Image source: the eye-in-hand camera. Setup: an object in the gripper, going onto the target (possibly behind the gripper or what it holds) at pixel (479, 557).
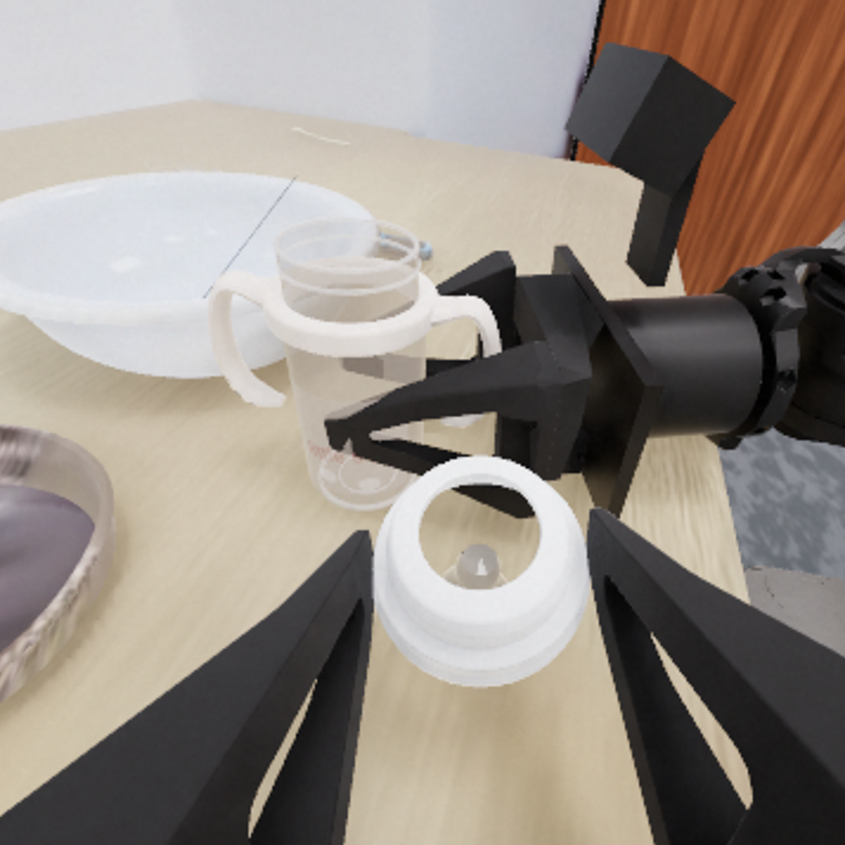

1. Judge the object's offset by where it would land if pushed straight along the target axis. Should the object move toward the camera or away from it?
away
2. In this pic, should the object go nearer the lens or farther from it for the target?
Farther
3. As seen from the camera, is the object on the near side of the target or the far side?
near
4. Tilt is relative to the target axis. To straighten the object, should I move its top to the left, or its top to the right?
Top to the right
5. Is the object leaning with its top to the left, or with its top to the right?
Top to the left
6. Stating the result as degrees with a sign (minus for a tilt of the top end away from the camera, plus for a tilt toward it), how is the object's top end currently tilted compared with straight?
+14°
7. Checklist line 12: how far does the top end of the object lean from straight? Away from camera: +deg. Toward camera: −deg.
-14°
